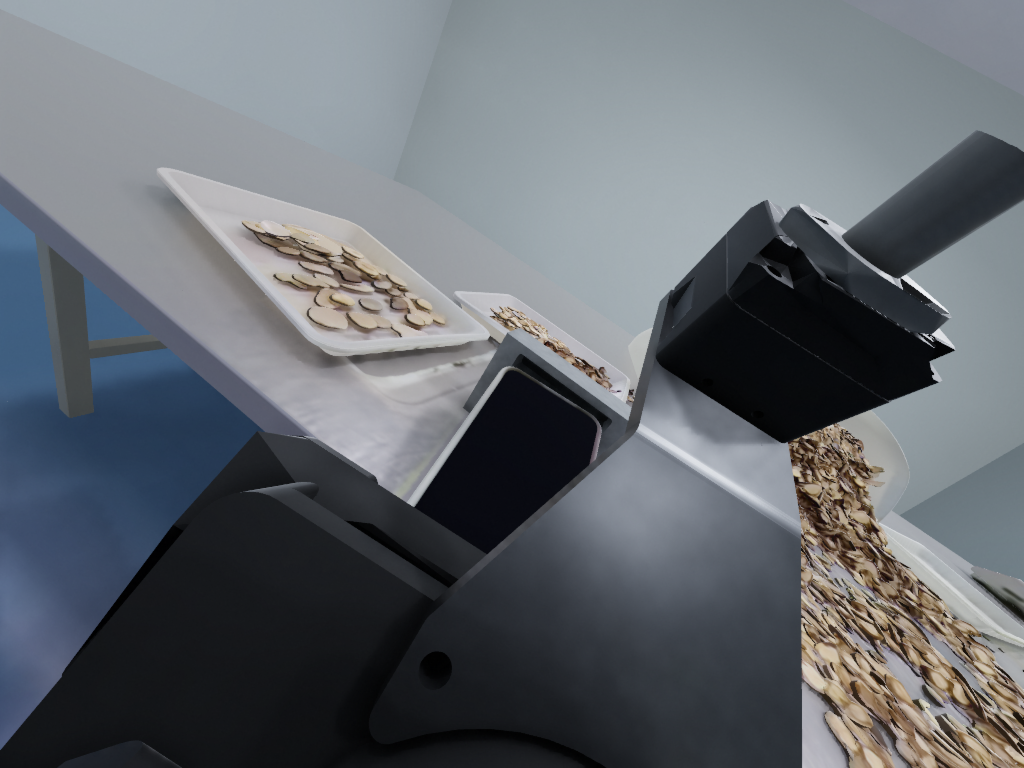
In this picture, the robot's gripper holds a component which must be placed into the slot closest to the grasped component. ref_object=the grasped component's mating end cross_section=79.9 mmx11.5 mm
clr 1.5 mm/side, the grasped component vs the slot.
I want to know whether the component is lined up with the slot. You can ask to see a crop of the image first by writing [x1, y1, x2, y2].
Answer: [380, 260, 710, 590]
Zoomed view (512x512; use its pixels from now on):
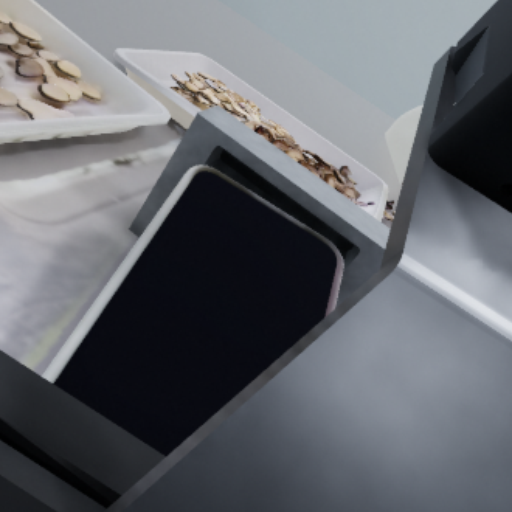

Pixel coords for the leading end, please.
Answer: (267, 210)

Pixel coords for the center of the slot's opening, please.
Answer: (279, 207)

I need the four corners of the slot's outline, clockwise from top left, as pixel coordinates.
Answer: (217, 143), (362, 250), (342, 272), (202, 167)

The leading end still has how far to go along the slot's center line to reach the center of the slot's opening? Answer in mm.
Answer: 10.8 mm

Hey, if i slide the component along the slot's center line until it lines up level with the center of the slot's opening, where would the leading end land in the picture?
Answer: (273, 203)

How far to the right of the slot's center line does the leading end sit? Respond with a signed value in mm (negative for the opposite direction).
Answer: -2.8

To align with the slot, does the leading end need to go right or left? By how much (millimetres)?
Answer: right, 2.8 mm

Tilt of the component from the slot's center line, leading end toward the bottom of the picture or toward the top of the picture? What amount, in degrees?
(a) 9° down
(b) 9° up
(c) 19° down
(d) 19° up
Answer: d

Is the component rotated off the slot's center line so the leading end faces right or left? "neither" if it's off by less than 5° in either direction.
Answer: neither

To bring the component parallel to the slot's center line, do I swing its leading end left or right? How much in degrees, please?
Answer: left, 1°
